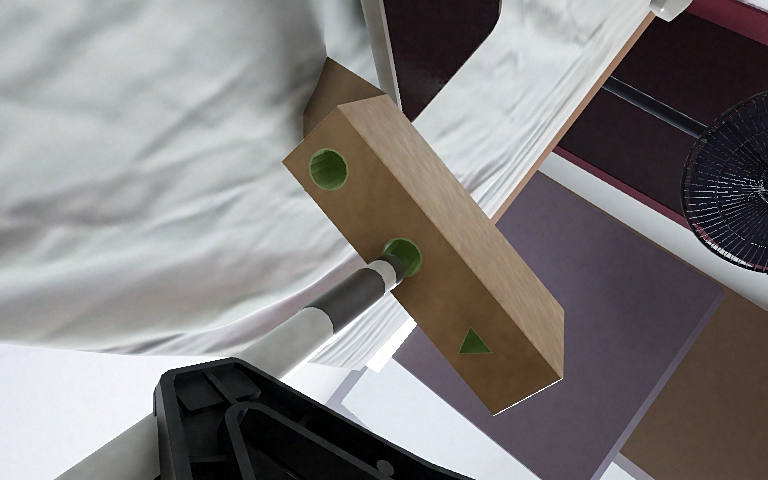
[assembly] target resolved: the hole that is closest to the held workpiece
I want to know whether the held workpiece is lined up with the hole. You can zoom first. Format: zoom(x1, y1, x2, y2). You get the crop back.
zoom(300, 220, 440, 360)
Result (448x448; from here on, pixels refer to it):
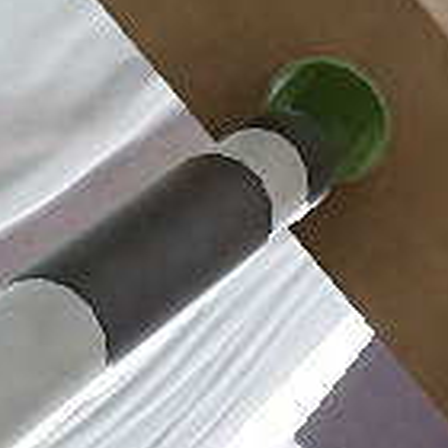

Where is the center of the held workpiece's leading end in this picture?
(288, 156)

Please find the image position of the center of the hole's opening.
(325, 121)

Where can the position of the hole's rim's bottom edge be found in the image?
(324, 179)

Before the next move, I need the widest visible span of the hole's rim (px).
125 px

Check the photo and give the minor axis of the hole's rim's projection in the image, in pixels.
110 px

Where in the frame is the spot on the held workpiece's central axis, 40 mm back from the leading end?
(91, 308)

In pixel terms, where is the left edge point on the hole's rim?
(265, 114)

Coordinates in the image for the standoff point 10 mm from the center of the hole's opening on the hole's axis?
(293, 160)

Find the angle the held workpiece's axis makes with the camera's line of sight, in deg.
25.8°

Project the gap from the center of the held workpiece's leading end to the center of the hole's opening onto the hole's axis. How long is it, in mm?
3 mm

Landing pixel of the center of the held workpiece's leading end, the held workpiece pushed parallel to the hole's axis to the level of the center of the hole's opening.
(296, 145)

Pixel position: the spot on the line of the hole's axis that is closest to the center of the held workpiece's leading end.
(316, 131)

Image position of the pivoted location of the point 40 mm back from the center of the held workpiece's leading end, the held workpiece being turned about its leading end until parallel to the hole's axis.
(122, 356)

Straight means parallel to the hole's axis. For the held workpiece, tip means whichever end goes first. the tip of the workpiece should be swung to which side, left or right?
left

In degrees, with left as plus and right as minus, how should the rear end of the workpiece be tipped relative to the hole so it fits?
-3.4°

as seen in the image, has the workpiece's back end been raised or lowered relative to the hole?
it's been raised.

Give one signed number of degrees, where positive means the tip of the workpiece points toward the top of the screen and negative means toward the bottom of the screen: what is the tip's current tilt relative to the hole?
-4.8

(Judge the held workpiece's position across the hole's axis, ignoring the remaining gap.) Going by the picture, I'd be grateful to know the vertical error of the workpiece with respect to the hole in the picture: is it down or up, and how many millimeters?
Down, 3 mm

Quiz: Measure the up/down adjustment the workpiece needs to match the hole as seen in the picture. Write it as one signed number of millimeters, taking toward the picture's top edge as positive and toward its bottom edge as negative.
+3 mm
